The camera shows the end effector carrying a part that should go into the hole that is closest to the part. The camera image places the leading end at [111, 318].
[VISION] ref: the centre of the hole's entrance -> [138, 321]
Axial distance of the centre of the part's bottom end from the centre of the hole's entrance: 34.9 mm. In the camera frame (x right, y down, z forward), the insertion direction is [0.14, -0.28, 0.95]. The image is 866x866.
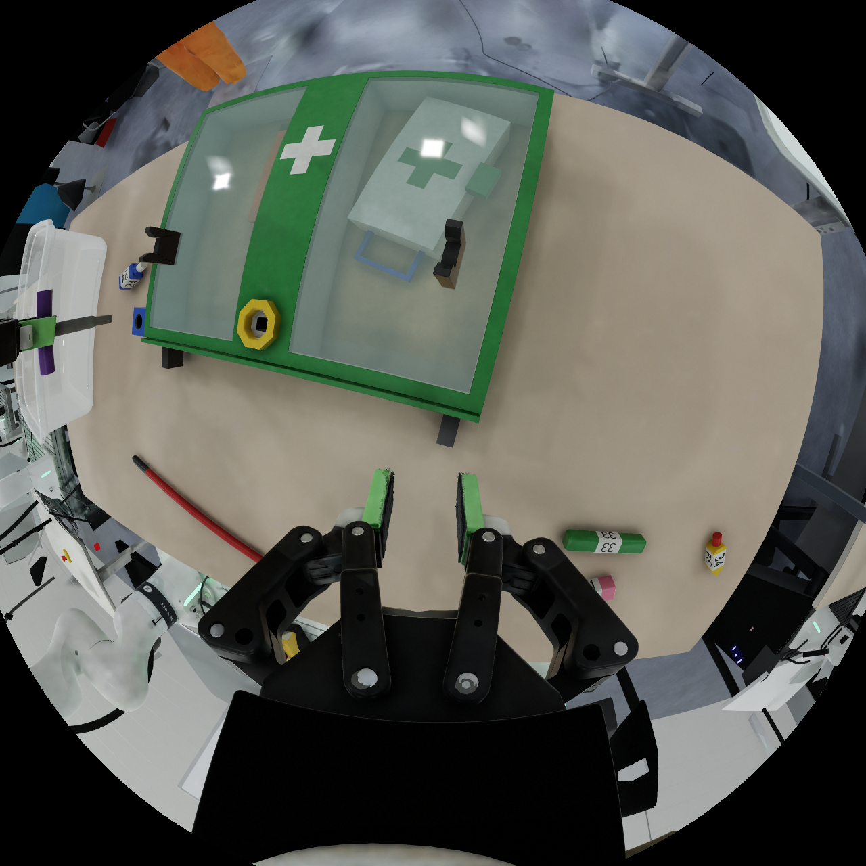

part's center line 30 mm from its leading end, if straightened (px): [85, 320]
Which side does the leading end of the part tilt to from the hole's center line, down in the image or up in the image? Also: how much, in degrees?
up, 4°
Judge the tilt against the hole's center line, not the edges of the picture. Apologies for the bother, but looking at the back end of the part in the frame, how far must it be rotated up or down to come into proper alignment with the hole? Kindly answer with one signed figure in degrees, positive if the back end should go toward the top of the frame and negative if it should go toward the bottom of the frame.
+4°
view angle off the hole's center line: 60°
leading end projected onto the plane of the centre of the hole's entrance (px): [138, 316]
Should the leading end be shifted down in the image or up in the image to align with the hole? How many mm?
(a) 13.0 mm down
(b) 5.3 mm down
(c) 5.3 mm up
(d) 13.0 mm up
b
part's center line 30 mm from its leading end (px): [85, 323]
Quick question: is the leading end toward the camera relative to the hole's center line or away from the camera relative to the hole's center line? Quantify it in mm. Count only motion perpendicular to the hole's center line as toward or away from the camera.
Hard to tell from this view: probably between 3.0 mm toward and 7.0 mm away. A closer look or another angle would help.
